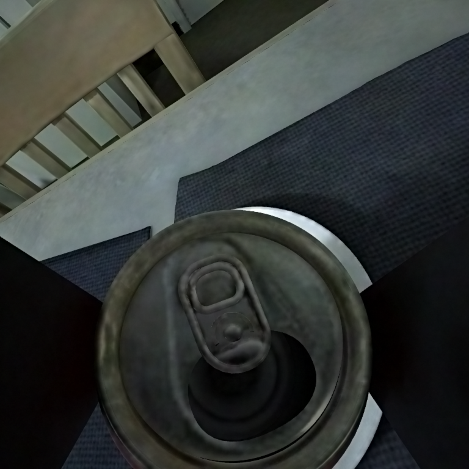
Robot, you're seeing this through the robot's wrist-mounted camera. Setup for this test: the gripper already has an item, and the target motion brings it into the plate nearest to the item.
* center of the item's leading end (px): (232, 368)
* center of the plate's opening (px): (227, 337)
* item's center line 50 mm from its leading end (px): (232, 360)
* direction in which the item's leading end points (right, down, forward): [-0.01, 0.44, 0.90]
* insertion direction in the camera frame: [0.43, 0.39, 0.82]
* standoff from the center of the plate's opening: 34.8 mm
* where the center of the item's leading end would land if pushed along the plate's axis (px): (256, 371)
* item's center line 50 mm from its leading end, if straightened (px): (179, 361)

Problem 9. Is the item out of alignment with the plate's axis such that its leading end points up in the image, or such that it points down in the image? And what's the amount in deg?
down, 6°

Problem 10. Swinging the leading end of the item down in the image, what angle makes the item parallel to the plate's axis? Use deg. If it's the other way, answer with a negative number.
-6

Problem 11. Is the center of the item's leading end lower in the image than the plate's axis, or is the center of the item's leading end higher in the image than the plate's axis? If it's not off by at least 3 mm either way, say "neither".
lower

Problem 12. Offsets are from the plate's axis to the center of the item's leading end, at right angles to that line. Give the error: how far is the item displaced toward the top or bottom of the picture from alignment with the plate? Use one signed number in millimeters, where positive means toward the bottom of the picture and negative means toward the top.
+16.4 mm

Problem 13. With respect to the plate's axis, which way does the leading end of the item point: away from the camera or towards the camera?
away

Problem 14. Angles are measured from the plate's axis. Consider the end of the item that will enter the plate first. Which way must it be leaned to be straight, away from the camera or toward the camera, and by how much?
Toward the camera, 25°

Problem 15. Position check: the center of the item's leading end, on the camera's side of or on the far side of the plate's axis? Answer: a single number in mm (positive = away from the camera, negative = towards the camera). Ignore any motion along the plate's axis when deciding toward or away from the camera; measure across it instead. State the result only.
-24.3

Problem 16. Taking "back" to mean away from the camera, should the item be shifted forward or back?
back
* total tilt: 26°
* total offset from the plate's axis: 29.3 mm
